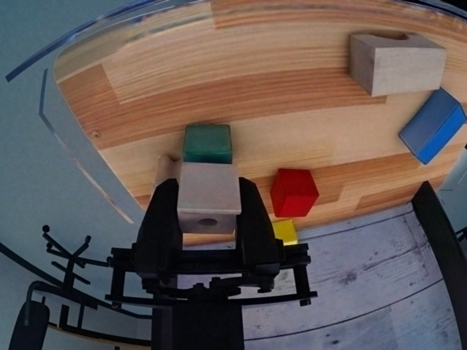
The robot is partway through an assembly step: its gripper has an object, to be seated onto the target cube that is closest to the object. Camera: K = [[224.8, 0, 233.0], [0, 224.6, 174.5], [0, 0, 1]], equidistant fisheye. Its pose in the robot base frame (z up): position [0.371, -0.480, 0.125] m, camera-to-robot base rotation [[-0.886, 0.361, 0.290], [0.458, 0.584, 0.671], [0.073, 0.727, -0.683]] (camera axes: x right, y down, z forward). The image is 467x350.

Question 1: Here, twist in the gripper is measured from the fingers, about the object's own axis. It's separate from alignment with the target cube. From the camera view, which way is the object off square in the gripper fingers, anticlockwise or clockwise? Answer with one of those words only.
clockwise
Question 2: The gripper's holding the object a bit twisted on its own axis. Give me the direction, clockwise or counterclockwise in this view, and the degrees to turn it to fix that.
Counterclockwise, 7°
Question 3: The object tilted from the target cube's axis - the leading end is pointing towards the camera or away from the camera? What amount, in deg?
6° towards
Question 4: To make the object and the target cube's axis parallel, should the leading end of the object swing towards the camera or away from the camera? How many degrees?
6° away
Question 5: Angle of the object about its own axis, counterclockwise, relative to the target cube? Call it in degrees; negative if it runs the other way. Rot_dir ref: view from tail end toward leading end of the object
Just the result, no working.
-6
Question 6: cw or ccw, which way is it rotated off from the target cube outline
cw
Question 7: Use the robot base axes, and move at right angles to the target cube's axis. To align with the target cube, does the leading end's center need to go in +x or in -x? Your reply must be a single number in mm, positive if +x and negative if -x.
0.5
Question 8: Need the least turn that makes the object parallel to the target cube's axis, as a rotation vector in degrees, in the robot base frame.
[5, -4, 0]
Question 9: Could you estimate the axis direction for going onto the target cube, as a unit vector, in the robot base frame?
[0.00, 0.00, -1.00]
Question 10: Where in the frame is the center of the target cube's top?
(208, 170)
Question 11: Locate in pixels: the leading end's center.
(208, 178)
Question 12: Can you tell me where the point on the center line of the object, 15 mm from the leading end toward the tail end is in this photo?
(207, 200)
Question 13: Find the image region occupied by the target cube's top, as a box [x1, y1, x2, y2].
[181, 151, 232, 186]
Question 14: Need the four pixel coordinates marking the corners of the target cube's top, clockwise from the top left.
(181, 153), (232, 151), (231, 185), (187, 186)
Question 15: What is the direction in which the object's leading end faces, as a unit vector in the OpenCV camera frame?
[-0.05, -0.80, 0.60]
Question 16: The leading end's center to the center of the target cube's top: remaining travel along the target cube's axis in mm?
7.1 mm
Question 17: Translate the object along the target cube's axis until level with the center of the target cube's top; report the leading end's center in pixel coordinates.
(208, 169)
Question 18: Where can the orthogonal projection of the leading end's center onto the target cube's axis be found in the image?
(208, 179)
